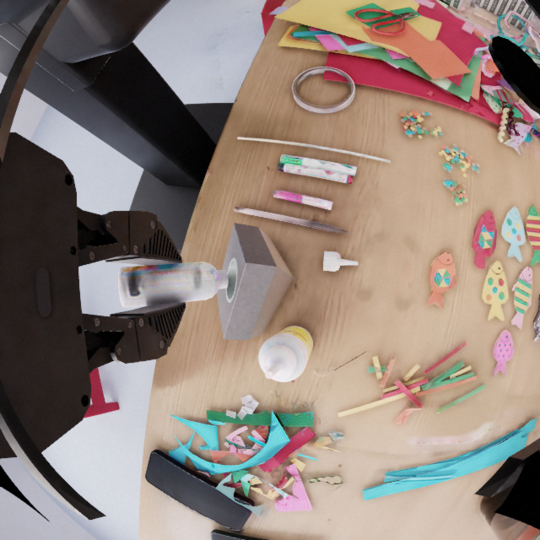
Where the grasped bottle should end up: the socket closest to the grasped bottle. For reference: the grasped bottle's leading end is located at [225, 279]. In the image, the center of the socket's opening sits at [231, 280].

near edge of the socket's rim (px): [236, 280]
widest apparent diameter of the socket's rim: 38 px
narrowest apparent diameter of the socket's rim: 9 px
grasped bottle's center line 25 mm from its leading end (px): [196, 281]
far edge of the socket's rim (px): [227, 279]
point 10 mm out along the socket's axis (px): [219, 279]
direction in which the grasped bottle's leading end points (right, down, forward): [0.88, -0.07, 0.47]
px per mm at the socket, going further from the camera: 0.3
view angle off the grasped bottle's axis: 72°
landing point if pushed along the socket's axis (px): [231, 279]
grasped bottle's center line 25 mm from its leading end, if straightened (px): [195, 275]
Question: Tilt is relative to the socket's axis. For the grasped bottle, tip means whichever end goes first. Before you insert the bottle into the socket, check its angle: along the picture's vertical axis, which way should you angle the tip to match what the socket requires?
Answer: Down
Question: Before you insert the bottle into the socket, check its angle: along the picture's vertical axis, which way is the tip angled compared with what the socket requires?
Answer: Up
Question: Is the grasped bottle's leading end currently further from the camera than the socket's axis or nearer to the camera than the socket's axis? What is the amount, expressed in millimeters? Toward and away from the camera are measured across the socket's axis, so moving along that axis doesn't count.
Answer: Unclear from this view: probably between 14.0 mm nearer and 2.0 mm further. I'd look again from closer, or from another side.
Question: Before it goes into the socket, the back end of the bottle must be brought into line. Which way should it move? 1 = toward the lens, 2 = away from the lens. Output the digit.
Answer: 2
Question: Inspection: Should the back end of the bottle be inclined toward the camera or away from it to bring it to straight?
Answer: The back end should be inclined 6° away from the camera.
